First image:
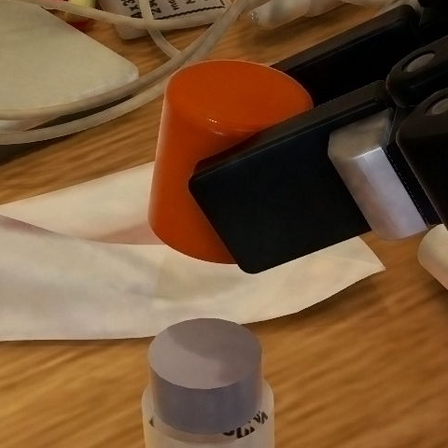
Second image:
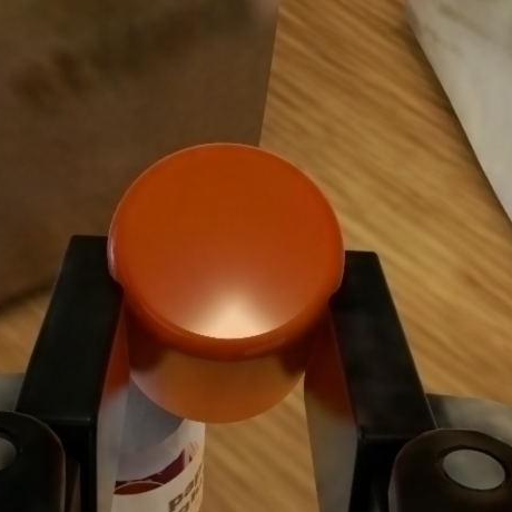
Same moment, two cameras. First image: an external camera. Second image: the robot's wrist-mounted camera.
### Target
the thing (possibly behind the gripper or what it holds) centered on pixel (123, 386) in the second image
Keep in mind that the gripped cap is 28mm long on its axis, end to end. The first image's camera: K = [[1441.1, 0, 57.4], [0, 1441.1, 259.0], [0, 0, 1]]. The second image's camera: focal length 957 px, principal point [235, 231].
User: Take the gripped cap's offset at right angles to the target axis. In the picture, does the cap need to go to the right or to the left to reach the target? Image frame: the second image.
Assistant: It needs to go to the left.
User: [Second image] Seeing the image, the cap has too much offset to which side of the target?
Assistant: The right
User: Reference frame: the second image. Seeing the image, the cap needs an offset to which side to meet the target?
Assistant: The left
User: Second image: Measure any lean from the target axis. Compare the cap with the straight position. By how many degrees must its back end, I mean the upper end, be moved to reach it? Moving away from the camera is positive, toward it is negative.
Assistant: +10°
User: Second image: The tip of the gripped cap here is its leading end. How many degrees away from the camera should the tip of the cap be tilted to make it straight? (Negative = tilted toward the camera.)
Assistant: -10°
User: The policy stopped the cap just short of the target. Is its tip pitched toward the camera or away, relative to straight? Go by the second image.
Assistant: Its tip is pitched away from the camera.
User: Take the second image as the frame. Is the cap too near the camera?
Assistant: Yes
